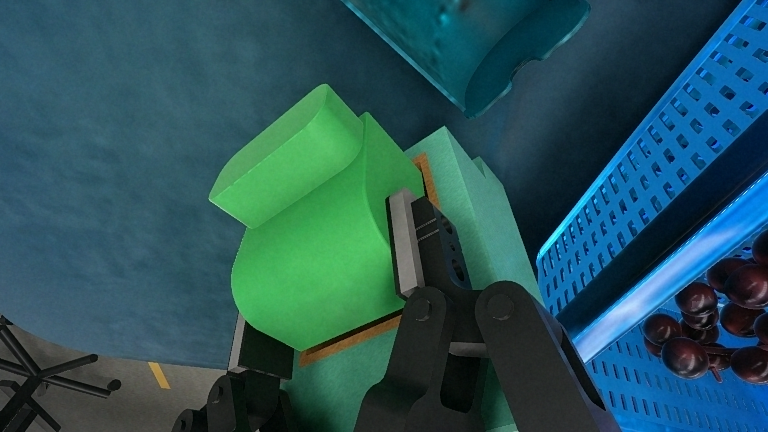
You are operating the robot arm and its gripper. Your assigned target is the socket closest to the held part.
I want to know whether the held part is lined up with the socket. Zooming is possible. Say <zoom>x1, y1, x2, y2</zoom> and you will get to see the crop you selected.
<zoom>170, 0, 580, 410</zoom>
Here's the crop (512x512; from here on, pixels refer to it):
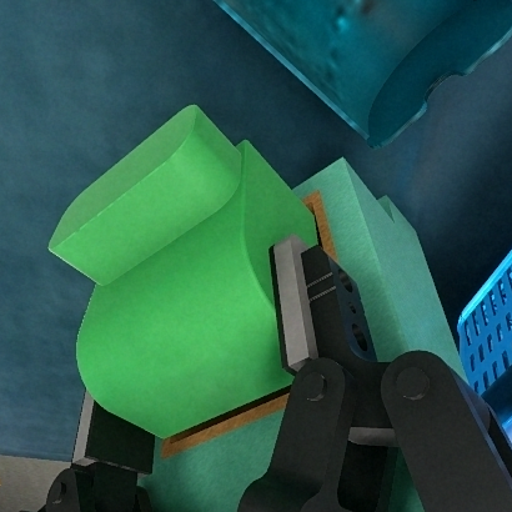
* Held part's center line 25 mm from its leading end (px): (189, 277)
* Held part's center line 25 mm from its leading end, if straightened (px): (189, 284)
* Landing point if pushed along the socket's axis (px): (251, 325)
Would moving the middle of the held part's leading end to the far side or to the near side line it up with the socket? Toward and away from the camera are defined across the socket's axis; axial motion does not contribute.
Far side
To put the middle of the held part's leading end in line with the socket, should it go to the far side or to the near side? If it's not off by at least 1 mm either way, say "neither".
Far side
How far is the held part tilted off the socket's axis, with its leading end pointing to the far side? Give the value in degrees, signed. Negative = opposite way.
-5.1
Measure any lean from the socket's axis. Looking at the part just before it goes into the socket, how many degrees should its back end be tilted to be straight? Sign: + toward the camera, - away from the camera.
+5.1°
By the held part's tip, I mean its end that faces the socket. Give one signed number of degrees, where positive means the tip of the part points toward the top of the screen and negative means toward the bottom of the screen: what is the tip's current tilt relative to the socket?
-3.7
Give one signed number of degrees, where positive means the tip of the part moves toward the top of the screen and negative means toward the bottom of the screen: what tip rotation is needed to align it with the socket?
3.7
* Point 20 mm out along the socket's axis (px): (205, 288)
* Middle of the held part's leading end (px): (242, 320)
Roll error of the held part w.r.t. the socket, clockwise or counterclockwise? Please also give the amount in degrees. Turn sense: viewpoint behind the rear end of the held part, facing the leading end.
1.0° clockwise
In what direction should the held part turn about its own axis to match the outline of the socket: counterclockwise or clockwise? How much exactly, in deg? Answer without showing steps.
1.0° counterclockwise
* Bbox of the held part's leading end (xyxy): [161, 214, 335, 439]
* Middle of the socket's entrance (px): (244, 316)
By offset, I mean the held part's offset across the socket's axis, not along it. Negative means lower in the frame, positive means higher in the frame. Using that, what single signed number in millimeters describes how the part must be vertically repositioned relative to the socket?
+1.5 mm
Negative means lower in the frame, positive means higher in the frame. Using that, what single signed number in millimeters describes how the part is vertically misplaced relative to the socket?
-1.5 mm
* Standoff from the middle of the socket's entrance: 4.3 mm
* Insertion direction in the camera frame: [0.60, 0.49, 0.63]
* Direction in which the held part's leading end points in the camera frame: [0.61, 0.57, 0.55]
